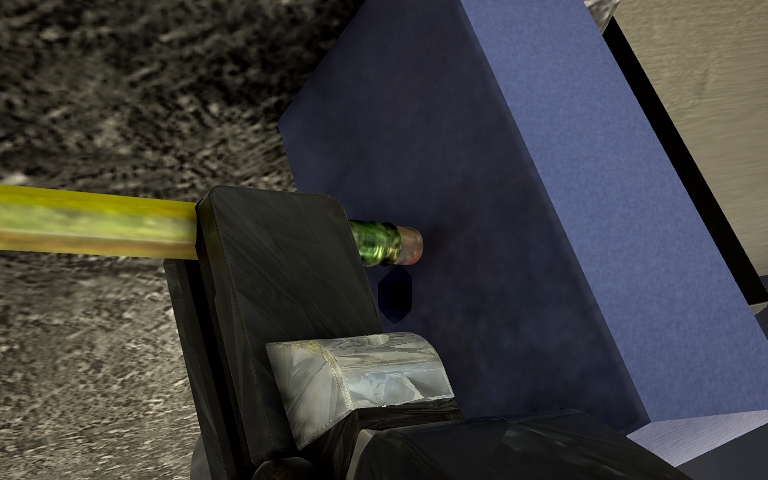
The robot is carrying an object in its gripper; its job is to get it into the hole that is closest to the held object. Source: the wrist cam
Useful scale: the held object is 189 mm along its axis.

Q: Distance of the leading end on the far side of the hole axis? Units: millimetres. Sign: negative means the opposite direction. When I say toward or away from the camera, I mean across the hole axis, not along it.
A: -8
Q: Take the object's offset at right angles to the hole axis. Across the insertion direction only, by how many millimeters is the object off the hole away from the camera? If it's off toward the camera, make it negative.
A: -8 mm
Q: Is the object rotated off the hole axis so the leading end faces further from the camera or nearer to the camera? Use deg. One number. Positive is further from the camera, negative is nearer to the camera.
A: 1
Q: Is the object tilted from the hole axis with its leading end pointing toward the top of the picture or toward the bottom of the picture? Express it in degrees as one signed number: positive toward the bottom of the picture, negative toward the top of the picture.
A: 0
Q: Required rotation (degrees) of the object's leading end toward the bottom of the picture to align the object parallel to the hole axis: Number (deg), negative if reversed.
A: 0
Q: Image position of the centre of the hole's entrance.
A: [394, 292]
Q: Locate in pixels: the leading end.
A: [413, 246]
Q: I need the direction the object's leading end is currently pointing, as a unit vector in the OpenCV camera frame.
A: [0.79, 0.06, 0.61]
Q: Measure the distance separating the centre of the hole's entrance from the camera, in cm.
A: 15.2 cm
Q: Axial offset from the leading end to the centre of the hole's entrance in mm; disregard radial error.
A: 3 mm
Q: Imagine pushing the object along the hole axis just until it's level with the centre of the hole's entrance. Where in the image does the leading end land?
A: [426, 247]
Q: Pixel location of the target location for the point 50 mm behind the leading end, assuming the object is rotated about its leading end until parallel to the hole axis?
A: [117, 225]
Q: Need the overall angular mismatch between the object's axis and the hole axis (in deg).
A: 1 degree
